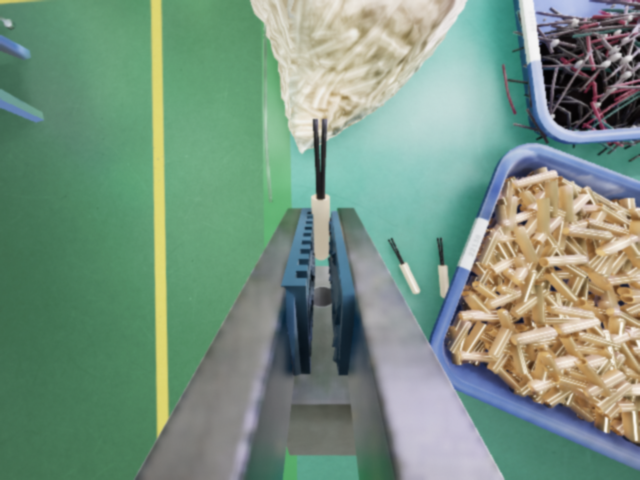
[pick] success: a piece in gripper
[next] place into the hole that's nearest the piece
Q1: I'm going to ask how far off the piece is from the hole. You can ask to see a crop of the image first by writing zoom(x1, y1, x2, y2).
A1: zoom(220, 160, 400, 340)
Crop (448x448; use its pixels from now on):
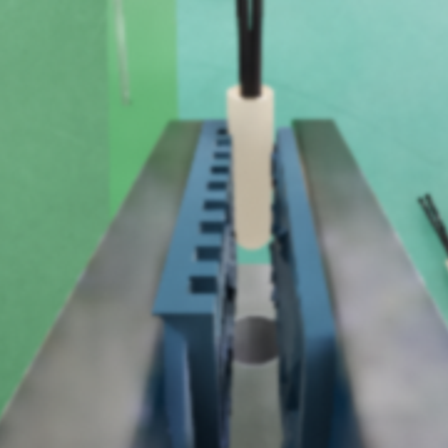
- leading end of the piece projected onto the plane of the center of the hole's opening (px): (255, 351)
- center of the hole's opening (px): (254, 339)
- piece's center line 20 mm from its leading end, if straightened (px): (247, 113)
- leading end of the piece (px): (251, 241)
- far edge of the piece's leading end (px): (251, 230)
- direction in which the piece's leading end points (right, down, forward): [0.01, 0.85, 0.53]
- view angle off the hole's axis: 43.3°
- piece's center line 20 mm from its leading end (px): (250, 114)
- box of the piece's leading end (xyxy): [232, 230, 270, 253]
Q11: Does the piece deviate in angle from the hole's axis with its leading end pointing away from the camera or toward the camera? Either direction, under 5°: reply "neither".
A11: neither
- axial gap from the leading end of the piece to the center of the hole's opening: 23.2 mm
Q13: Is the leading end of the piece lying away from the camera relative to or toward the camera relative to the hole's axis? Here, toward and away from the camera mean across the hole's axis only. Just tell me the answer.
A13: toward
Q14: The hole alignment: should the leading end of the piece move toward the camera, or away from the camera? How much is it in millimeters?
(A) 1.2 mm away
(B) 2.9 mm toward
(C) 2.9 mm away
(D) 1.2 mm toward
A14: C
